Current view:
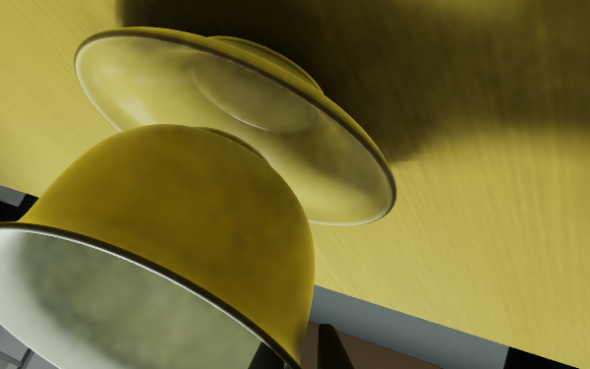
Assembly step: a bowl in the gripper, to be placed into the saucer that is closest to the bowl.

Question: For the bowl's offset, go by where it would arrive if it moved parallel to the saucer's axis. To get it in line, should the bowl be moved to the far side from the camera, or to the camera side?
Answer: To the camera side, 4.3 mm.
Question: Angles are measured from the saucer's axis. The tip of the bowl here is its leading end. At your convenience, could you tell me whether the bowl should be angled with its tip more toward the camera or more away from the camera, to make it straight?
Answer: Toward
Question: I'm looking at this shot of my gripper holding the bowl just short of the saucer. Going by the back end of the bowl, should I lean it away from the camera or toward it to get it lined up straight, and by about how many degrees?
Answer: Away from the camera, 14.8°
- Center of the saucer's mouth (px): (227, 143)
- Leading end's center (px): (221, 167)
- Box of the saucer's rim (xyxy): [79, 39, 386, 222]
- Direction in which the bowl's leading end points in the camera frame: [0.35, -0.70, 0.62]
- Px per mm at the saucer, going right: 3.6
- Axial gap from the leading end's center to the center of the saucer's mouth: 5.6 mm
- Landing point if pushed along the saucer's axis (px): (229, 150)
